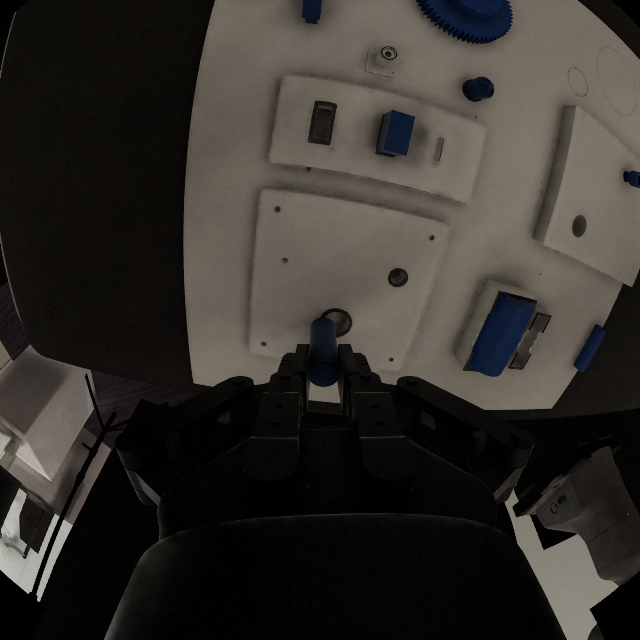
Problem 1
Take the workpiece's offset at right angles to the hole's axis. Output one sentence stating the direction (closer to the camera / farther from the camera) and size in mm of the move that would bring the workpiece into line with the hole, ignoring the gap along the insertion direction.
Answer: Move it 2 mm closer to the camera.
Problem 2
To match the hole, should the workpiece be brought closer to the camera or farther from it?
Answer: Closer
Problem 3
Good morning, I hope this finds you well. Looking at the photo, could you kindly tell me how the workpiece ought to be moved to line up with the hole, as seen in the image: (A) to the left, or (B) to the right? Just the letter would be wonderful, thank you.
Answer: B
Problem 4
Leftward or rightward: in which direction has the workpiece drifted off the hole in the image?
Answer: Leftward
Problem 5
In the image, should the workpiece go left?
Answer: No
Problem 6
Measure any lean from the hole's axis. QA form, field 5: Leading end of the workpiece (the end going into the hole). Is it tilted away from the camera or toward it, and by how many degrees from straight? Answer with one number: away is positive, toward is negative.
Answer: 3.8°
